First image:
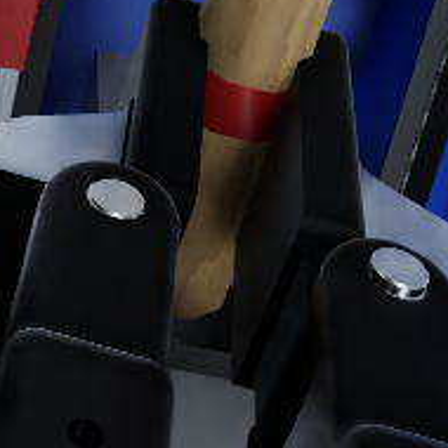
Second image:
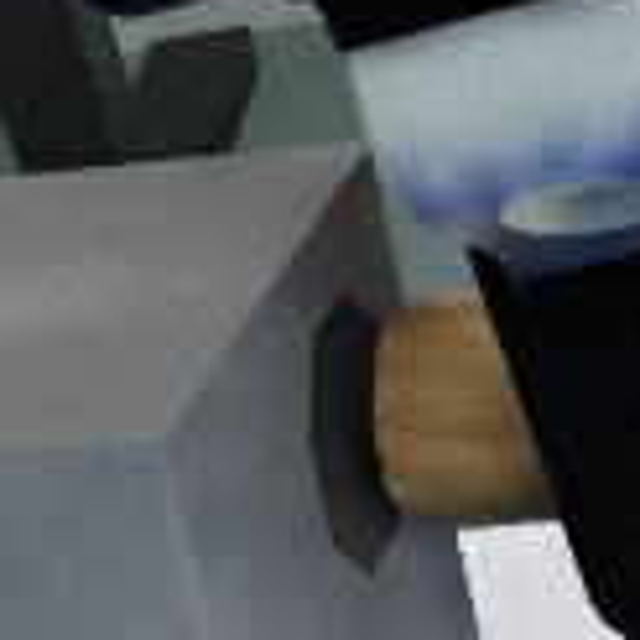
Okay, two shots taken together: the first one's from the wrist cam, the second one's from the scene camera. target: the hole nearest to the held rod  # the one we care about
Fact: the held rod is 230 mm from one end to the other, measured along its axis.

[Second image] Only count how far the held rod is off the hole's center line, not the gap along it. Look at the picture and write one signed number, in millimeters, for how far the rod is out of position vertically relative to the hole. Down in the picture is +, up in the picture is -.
-1 mm

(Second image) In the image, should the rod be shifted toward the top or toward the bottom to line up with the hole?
Toward the bottom

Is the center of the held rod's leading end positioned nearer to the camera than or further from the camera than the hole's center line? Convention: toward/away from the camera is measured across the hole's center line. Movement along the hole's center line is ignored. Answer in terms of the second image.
further

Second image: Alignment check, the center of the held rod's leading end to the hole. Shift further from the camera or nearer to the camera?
nearer

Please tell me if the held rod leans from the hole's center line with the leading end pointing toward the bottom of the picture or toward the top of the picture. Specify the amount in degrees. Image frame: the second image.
up, 2 deg

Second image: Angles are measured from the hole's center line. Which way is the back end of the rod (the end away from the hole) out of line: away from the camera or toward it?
Toward it
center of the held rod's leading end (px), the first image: [167, 289]
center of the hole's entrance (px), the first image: [207, 312]
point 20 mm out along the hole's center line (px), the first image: [251, 159]
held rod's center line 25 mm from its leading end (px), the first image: [232, 97]
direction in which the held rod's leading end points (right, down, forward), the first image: [-0.27, 0.91, 0.32]
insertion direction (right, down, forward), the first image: [-0.21, 0.92, 0.33]
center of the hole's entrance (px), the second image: [357, 434]
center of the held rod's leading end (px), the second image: [406, 412]
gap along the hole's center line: 1 mm
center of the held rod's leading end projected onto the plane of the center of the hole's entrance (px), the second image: [385, 414]
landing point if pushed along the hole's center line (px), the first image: [164, 298]
